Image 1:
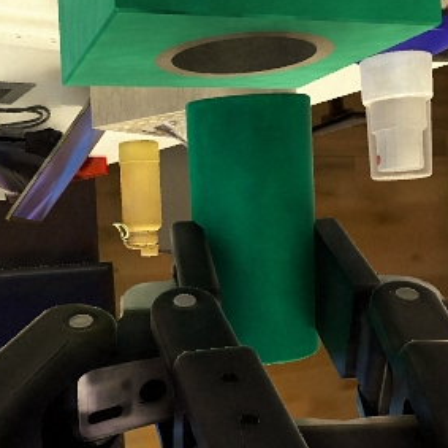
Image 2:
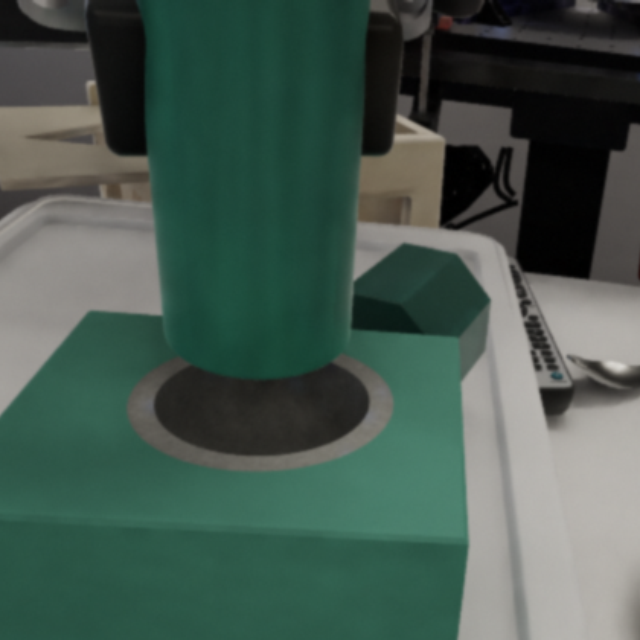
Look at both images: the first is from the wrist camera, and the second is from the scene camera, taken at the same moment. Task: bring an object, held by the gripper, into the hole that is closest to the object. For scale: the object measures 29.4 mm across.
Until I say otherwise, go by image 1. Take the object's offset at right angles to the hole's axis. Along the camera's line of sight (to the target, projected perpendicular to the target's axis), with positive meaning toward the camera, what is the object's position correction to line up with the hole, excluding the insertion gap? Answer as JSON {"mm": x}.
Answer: {"mm": -3.2}

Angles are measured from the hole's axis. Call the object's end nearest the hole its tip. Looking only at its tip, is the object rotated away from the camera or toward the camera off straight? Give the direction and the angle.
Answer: Toward the camera, 6°

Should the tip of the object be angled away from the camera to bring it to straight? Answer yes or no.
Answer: yes

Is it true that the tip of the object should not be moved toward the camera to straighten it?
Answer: Yes
